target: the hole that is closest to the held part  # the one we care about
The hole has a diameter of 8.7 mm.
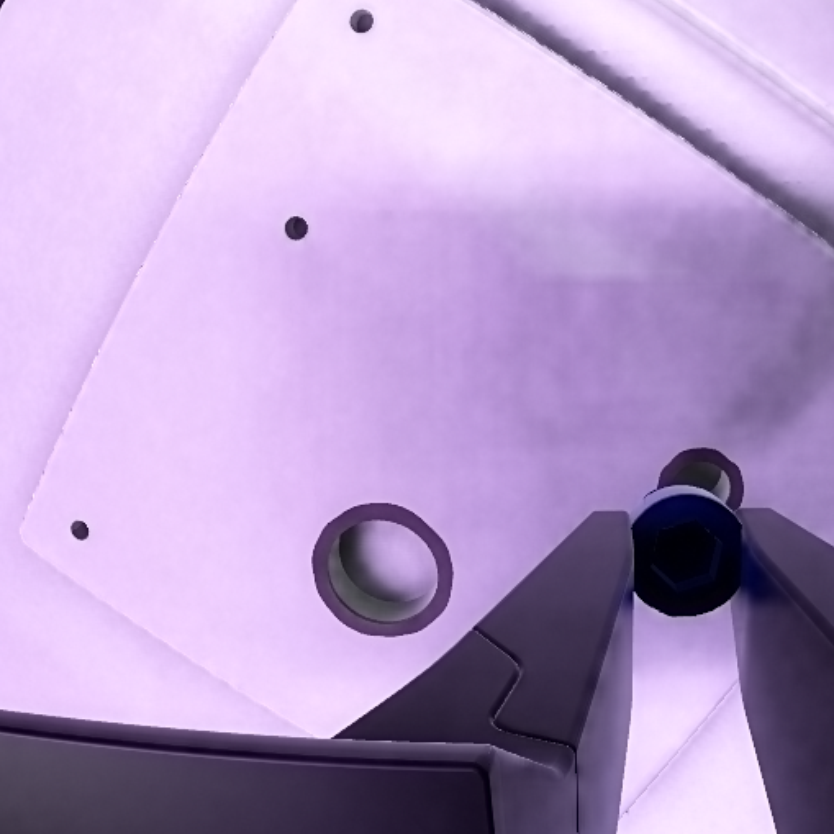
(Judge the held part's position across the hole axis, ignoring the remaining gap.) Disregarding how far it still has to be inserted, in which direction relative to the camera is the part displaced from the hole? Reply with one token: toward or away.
toward
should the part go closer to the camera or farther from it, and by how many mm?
farther from the camera, 3 mm
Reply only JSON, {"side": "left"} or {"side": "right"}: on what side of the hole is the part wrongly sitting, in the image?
{"side": "left"}
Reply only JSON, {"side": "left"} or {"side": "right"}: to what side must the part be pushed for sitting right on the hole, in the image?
{"side": "right"}
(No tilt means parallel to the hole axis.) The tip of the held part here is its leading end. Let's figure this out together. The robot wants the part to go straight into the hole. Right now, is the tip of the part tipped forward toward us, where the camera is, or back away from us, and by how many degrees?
Back away from us, 12.0 degrees.
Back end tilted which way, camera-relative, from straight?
Toward the camera.
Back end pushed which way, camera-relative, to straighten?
Away from the camera.
